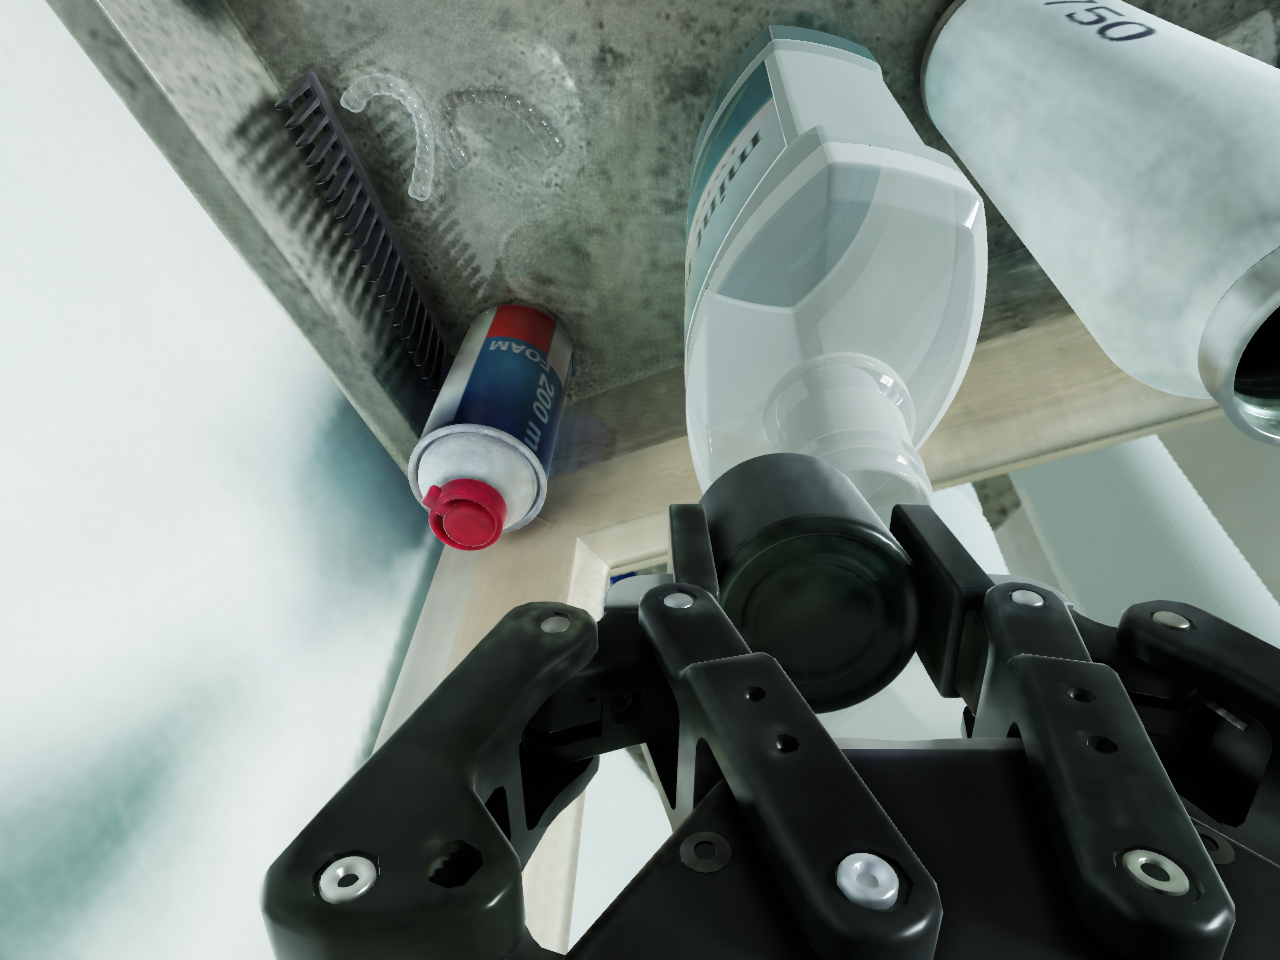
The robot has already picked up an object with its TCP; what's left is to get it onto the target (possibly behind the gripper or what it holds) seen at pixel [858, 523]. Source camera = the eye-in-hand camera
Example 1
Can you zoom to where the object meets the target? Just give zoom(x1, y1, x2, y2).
zoom(510, 360, 970, 820)
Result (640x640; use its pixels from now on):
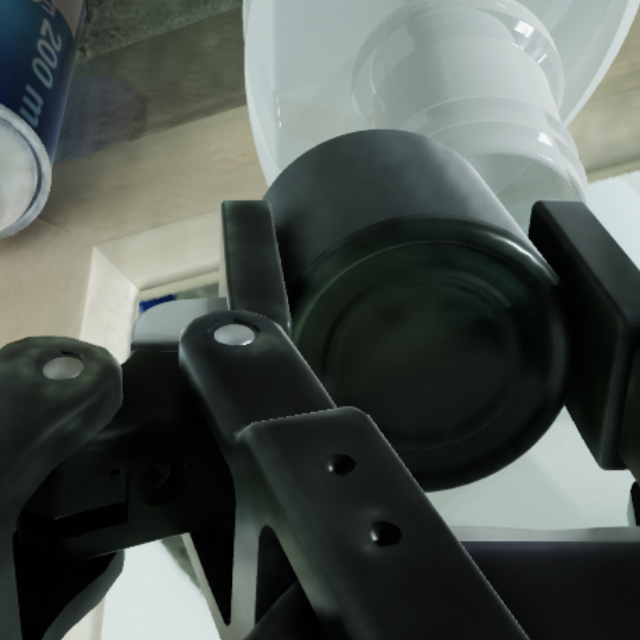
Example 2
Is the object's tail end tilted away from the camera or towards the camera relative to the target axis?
towards
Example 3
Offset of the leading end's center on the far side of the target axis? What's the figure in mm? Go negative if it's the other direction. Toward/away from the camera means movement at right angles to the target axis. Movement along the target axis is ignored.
-7.1
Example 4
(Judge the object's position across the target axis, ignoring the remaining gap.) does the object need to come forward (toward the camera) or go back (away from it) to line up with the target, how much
back, 7.1 mm
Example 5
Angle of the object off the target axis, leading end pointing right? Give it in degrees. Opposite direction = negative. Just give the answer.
-8
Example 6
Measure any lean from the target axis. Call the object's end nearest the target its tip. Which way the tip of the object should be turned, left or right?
It should be turned to the right.
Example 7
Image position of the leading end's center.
[373, 247]
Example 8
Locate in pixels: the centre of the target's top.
[484, 227]
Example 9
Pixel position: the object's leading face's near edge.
[344, 131]
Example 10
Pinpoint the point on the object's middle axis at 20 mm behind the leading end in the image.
[396, 298]
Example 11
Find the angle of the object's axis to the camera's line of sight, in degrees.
24
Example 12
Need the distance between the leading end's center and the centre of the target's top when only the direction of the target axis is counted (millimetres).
8.1
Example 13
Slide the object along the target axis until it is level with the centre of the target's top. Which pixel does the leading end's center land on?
[369, 214]
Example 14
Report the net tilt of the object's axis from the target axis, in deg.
22
